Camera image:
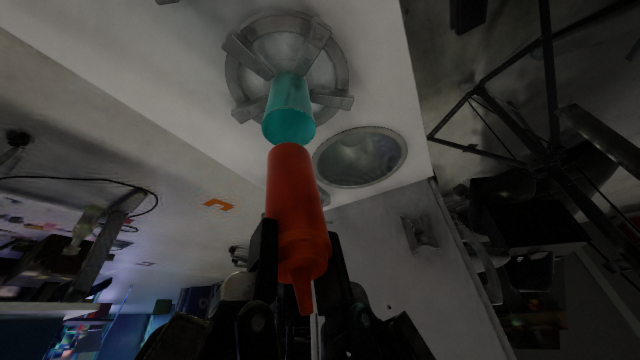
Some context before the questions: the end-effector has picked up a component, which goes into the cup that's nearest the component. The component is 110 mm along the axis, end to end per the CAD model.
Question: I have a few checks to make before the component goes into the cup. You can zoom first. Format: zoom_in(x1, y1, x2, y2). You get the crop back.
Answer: zoom_in(130, 40, 410, 320)
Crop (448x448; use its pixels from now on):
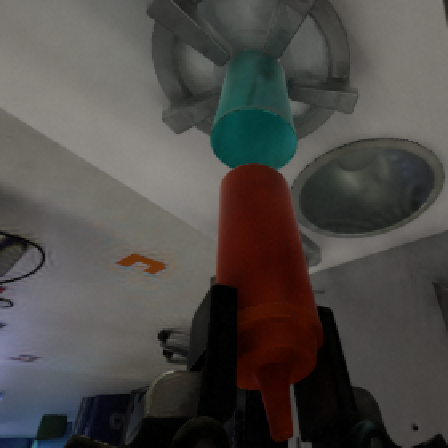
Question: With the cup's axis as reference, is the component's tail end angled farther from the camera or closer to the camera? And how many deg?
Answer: 13 degrees closer
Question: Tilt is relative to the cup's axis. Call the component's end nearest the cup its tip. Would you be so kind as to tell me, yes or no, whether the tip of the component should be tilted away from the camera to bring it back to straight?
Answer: No
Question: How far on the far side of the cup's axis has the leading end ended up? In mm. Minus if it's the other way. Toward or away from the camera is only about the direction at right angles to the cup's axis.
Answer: -0.1
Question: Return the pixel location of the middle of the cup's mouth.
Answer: (254, 144)
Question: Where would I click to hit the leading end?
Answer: (254, 191)
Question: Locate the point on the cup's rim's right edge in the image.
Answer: (295, 147)
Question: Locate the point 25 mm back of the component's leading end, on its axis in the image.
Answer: (255, 225)
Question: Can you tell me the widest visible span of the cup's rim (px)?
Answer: 83
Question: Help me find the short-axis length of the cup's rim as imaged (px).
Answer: 62
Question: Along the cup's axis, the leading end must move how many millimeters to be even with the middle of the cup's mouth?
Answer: 34.5 mm
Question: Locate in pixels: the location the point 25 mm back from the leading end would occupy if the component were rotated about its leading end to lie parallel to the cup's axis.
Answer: (254, 233)
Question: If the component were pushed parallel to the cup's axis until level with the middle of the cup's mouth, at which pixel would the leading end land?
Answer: (255, 144)
